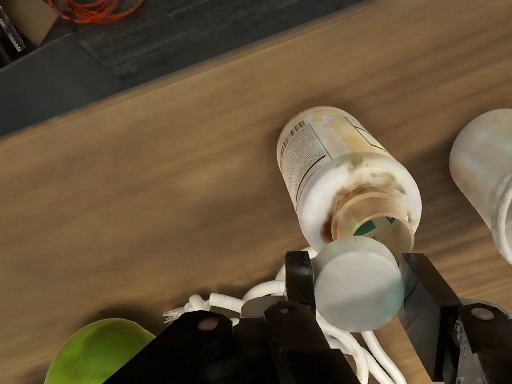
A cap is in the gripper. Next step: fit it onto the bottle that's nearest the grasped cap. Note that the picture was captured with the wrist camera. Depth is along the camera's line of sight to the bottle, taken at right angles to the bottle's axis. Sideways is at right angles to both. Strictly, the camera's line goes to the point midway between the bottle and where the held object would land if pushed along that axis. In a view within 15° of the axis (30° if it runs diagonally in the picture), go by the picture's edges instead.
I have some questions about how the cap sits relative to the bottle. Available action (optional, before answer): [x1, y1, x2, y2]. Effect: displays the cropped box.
[220, 120, 430, 330]
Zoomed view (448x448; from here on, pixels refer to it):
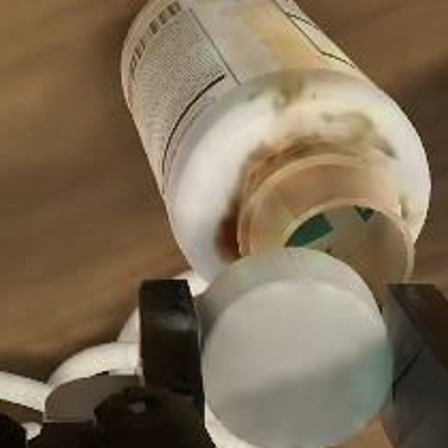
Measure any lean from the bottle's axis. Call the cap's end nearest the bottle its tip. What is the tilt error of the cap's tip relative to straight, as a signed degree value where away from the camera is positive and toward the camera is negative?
+8°
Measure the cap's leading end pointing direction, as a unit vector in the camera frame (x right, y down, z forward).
[0.03, -0.30, 0.95]
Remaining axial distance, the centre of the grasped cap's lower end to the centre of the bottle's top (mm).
3 mm
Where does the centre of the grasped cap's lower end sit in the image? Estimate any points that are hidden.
(284, 333)
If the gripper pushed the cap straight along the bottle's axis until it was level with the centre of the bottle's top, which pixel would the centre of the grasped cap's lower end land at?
(279, 321)
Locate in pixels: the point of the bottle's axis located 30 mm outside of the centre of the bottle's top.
(415, 384)
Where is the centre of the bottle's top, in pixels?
(343, 265)
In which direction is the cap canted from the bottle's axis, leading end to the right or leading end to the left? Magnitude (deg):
3° right
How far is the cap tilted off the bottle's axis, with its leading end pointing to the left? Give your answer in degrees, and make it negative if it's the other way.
-3
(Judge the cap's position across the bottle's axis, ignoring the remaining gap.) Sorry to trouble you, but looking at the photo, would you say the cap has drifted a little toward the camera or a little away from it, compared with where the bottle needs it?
away
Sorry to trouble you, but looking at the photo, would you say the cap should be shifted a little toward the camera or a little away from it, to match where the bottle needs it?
toward
